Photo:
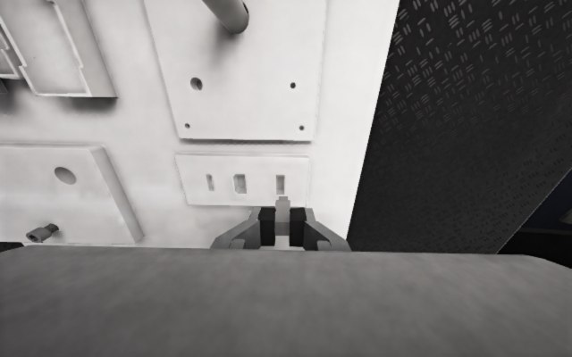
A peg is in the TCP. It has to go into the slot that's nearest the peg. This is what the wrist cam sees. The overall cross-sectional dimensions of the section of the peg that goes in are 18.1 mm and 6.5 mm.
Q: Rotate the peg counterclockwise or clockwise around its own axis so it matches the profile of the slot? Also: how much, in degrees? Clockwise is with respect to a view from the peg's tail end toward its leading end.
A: 1° clockwise

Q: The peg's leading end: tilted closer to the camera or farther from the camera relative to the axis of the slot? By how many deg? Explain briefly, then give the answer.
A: If it were straight, the peg would be seen about 35° from end-on
It's seen about 29° from end-on
Its tail end leans 35 - 29 = 6° closer to the camera, so its leading end points farther from the camera
Answer: 6° farther

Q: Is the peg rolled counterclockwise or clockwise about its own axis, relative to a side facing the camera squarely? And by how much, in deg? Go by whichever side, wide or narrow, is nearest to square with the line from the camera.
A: 2° counterclockwise

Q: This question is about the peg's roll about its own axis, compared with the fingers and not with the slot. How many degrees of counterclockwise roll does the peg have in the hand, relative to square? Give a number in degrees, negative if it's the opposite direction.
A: 0

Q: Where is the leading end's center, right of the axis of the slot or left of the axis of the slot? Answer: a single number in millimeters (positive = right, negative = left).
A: 3.7

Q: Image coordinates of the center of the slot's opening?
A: (280, 185)

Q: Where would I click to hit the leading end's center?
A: (283, 207)

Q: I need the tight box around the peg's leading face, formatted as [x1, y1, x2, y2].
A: [278, 196, 287, 218]

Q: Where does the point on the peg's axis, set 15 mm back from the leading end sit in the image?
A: (282, 219)

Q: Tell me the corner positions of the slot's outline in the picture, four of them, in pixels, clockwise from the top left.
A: (275, 174), (284, 175), (284, 194), (276, 194)

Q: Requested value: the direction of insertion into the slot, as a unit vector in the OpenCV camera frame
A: [0.01, -0.43, 0.90]

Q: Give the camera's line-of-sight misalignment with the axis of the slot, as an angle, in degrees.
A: 28

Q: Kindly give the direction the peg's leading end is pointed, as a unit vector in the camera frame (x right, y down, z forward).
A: [0.01, -0.33, 0.94]

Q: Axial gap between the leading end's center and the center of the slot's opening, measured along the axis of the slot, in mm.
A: 35.3 mm

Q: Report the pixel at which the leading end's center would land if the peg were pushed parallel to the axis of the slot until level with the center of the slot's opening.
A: (284, 185)

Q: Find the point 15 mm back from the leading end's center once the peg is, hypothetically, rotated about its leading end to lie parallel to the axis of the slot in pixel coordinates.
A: (282, 221)

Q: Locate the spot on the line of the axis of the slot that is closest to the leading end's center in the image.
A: (278, 207)

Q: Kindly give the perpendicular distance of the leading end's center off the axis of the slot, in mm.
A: 3.7
